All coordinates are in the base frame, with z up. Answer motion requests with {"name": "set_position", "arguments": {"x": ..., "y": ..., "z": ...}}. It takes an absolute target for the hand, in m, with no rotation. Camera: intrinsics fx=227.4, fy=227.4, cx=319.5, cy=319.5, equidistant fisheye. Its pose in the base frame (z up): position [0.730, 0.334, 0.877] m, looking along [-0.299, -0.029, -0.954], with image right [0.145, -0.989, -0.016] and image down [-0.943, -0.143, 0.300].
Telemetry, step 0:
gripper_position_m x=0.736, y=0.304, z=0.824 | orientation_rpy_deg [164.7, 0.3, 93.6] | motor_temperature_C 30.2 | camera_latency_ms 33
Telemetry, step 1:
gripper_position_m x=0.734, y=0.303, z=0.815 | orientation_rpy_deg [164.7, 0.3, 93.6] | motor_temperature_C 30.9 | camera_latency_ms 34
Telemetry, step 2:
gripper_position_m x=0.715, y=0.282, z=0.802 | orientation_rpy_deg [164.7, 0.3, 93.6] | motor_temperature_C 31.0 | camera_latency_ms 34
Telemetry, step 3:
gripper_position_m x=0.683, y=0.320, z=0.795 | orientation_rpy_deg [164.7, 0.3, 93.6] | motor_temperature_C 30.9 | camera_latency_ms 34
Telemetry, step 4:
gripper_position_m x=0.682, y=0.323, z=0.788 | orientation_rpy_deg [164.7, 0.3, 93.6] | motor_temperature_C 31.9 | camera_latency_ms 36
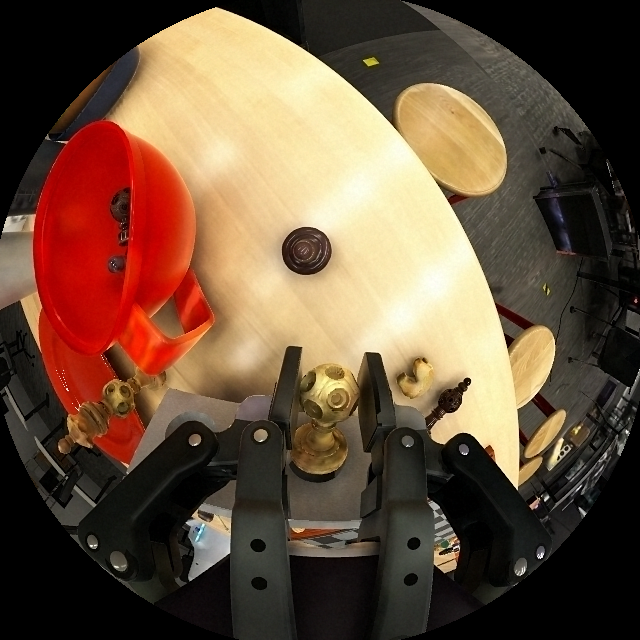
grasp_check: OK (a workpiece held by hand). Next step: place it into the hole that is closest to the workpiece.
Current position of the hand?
x=0.682, y=0.323, z=0.788

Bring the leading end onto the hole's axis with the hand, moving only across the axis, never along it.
{"name": "set_position", "arguments": {"x": 0.682, "y": 0.323, "z": 0.788}}

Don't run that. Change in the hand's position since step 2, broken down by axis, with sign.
x=-0.033, y=0.041, z=-0.014

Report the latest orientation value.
[164.7, 0.3, 93.6]
